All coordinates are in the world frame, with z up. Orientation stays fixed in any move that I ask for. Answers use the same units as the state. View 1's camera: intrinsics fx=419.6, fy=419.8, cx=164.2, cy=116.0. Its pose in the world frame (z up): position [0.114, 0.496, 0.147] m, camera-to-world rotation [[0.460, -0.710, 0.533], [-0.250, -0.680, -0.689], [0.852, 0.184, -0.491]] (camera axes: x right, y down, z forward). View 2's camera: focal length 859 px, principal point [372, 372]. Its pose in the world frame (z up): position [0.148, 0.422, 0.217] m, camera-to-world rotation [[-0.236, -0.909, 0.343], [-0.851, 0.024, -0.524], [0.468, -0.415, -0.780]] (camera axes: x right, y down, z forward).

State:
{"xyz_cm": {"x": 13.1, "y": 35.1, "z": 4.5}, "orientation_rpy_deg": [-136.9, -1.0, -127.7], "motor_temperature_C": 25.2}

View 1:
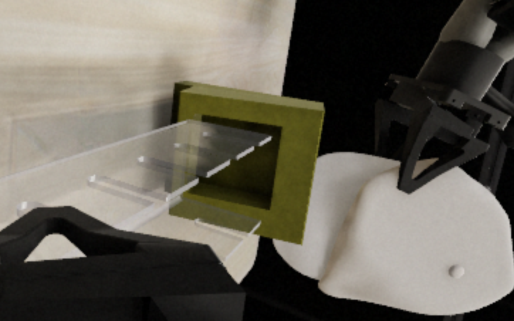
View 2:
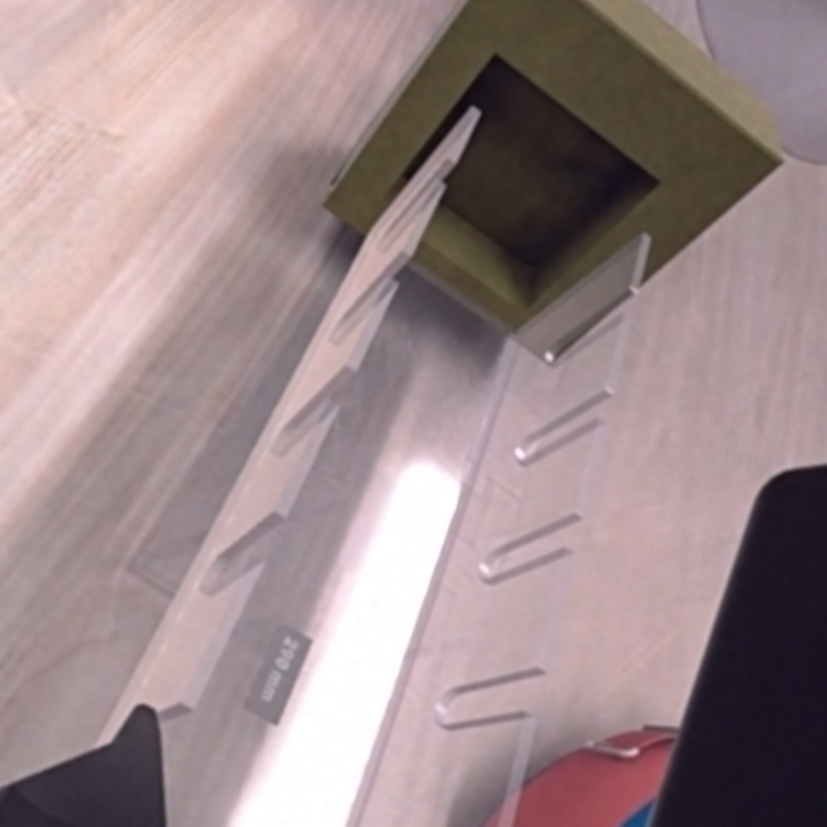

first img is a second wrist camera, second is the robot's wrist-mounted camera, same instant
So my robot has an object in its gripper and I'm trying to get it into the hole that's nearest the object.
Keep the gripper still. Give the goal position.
{"x": 13.1, "y": 35.1, "z": 4.5}

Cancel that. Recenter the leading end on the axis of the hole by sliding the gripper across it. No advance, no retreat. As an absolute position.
{"x": 13.2, "y": 35.1, "z": 4.8}
